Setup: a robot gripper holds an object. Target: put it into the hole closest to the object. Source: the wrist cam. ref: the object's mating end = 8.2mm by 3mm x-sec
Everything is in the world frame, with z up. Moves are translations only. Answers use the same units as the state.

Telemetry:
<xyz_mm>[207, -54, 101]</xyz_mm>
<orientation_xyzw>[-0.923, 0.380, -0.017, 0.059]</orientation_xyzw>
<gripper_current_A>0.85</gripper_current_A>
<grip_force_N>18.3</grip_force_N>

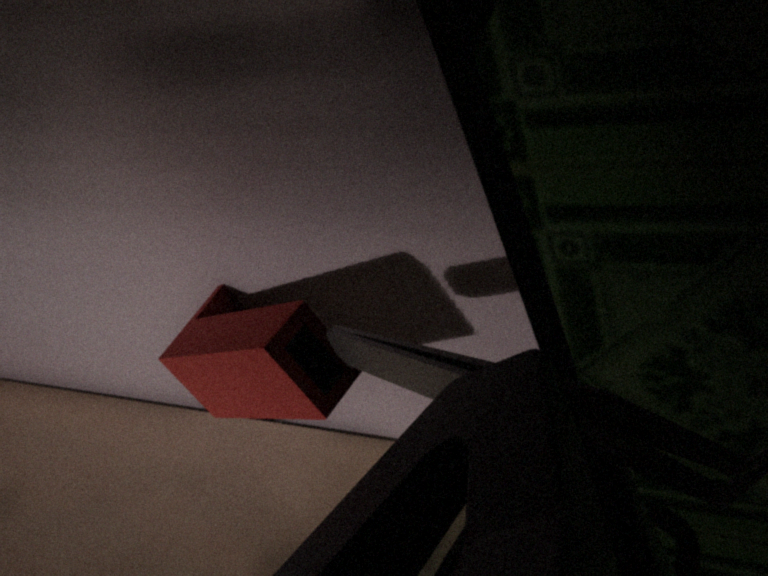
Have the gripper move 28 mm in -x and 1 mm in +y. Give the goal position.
[179, -53, 101]
